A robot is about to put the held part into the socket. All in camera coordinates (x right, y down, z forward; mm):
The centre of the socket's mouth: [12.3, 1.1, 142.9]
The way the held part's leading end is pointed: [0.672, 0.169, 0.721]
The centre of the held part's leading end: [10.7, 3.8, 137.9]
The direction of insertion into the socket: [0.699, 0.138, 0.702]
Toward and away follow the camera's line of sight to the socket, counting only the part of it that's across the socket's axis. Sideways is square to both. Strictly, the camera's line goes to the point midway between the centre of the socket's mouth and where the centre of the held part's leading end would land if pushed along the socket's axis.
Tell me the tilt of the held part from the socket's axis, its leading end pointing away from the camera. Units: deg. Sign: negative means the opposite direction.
1.6
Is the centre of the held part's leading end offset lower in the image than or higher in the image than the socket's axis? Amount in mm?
Lower, 3 mm
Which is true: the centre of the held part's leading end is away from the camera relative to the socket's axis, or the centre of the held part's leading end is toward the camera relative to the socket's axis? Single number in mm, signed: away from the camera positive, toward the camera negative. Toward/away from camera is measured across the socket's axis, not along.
-3
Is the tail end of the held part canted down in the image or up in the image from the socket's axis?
Up
